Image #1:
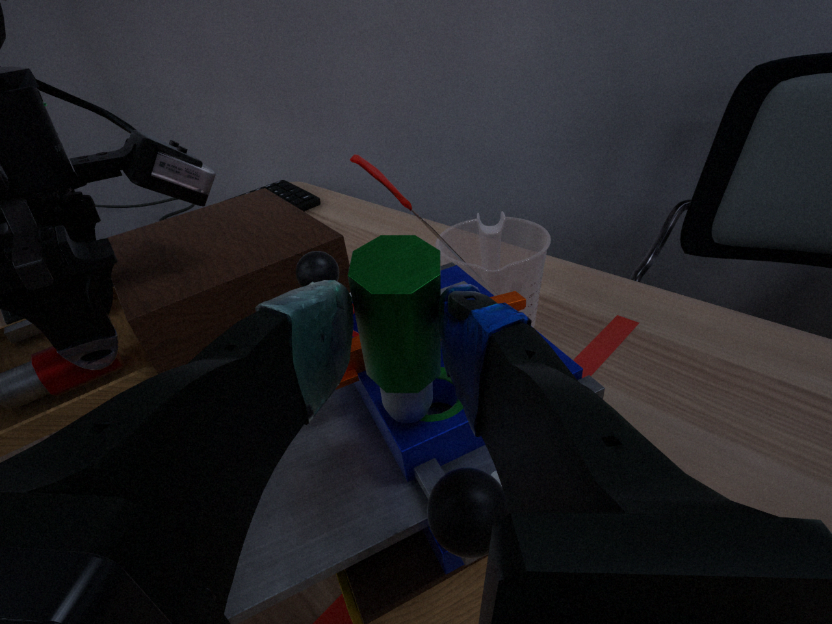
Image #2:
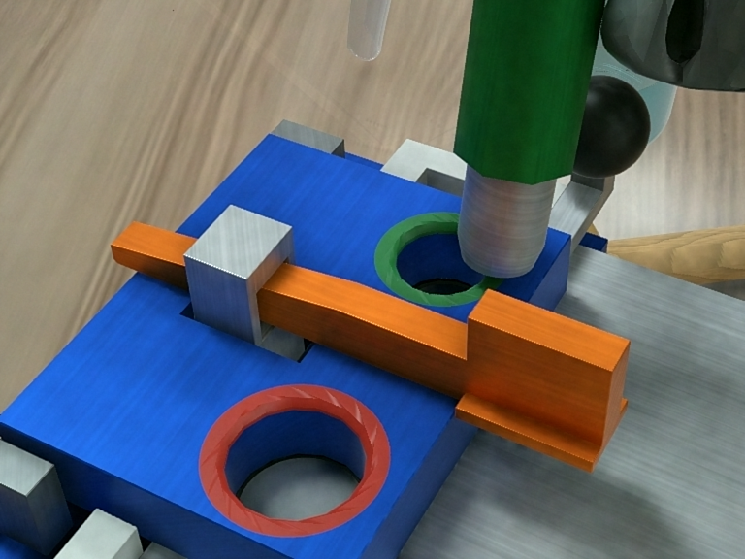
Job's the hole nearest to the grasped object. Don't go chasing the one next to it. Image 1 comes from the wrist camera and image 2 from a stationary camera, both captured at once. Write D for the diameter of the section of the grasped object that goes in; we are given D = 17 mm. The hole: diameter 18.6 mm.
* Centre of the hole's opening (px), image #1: (432, 392)
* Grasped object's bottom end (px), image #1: (408, 405)
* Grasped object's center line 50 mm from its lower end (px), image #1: (398, 301)
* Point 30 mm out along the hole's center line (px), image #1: (423, 325)
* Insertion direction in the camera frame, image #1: [0.11, 0.81, 0.57]
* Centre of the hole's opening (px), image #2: (442, 257)
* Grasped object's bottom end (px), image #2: (497, 257)
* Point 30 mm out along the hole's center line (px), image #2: (442, 138)
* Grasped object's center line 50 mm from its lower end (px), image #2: (536, 20)
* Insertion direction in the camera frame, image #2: [0.03, 0.71, 0.70]
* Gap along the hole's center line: 2.0 mm
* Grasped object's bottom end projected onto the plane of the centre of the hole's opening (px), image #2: (497, 265)
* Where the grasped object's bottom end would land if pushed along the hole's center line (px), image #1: (408, 409)
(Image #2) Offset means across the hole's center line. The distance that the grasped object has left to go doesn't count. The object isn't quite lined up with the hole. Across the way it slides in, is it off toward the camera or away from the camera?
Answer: toward
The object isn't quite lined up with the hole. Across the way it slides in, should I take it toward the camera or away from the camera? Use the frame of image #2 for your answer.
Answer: away
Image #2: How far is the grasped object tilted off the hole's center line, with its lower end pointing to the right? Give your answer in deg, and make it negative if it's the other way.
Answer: -6
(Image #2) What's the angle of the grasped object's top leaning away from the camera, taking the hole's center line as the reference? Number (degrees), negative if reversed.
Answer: 10
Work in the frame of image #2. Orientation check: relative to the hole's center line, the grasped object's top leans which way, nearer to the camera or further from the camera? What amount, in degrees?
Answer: Further, 10°
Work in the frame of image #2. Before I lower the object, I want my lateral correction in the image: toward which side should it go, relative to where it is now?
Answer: The left.
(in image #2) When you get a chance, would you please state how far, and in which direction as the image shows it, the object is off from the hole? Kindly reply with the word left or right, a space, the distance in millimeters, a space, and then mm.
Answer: right 10.8 mm
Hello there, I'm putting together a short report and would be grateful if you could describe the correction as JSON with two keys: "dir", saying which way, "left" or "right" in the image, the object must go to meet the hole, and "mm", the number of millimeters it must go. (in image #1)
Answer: {"dir": "right", "mm": 8.9}
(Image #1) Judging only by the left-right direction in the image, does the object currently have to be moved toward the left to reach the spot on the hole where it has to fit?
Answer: No
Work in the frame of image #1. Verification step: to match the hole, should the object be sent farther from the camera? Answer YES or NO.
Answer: YES
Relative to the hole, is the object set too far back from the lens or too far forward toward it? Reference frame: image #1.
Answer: Too far forward toward the lens, 6.4 mm.
